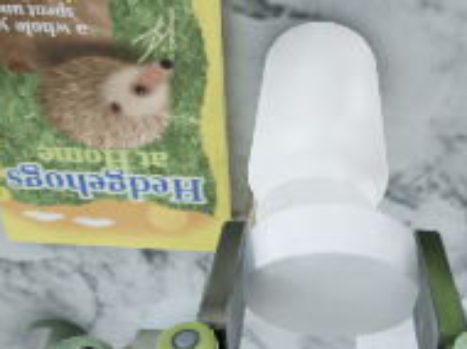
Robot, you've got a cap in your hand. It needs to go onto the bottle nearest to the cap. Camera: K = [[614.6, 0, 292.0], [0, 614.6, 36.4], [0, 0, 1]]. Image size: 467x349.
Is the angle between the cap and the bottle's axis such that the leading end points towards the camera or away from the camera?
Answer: Towards
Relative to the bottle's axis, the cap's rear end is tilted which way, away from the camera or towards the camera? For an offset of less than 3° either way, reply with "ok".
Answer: Away
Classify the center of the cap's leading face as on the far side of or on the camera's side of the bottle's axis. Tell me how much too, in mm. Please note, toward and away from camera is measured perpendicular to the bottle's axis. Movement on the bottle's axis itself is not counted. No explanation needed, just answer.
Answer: 25.1 mm to the camera's side
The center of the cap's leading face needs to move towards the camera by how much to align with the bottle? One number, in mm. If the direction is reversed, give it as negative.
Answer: -25.1
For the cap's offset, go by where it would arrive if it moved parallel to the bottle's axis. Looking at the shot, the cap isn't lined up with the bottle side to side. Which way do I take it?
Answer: Left
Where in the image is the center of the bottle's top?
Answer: (316, 220)
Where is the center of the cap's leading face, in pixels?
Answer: (331, 252)
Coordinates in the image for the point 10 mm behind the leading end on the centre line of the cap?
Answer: (330, 288)
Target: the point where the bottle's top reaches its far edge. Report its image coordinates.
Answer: (316, 261)
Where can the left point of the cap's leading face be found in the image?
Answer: (244, 249)
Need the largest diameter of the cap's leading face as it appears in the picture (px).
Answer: 174
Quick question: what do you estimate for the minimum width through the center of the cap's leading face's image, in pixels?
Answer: 90
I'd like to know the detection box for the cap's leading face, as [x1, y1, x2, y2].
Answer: [244, 203, 419, 293]
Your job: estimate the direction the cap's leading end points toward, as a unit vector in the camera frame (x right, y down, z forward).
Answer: [0.05, -0.66, 0.75]
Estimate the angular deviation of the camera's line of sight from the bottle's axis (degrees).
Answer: 48
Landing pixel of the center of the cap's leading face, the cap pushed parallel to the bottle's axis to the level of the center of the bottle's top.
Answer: (331, 165)
